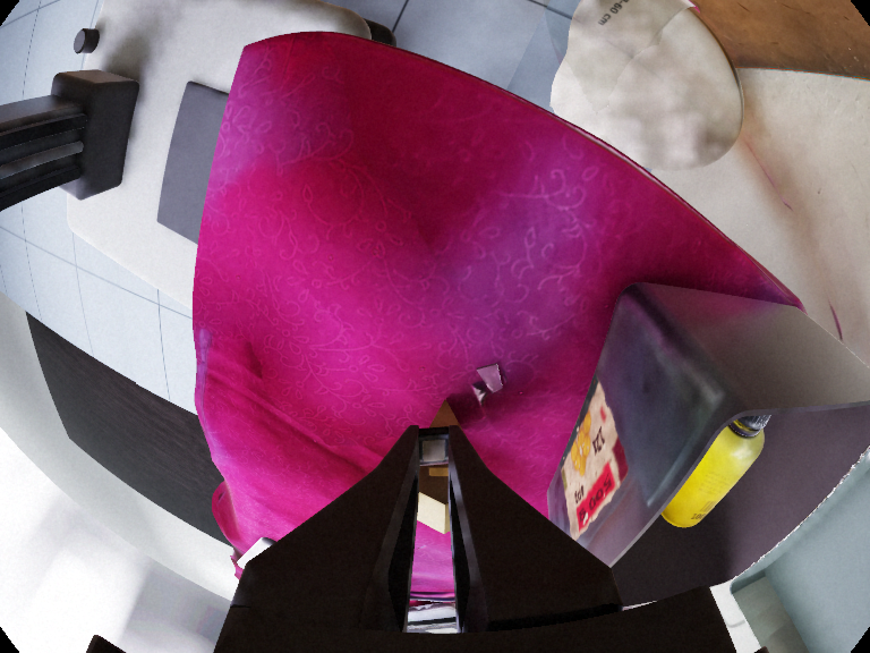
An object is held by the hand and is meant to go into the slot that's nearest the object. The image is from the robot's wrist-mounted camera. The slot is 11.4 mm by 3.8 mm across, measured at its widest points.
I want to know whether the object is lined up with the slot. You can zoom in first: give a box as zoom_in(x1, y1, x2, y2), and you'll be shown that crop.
zoom_in(380, 390, 500, 510)
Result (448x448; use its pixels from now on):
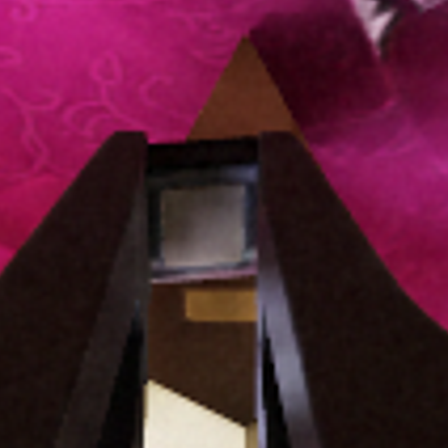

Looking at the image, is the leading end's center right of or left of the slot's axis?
Left

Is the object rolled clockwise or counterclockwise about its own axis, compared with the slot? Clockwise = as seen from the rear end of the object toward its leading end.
Counterclockwise

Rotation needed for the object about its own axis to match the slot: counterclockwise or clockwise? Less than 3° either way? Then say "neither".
Clockwise

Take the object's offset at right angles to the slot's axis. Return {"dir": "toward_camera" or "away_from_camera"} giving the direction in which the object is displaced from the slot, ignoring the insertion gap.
{"dir": "toward_camera"}

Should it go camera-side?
No.

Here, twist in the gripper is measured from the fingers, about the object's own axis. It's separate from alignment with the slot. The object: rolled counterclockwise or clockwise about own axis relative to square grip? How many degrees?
6.6° counterclockwise
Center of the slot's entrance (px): (245, 305)
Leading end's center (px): (202, 269)
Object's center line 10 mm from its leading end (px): (201, 197)
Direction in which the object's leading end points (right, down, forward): [0.01, 0.86, 0.50]
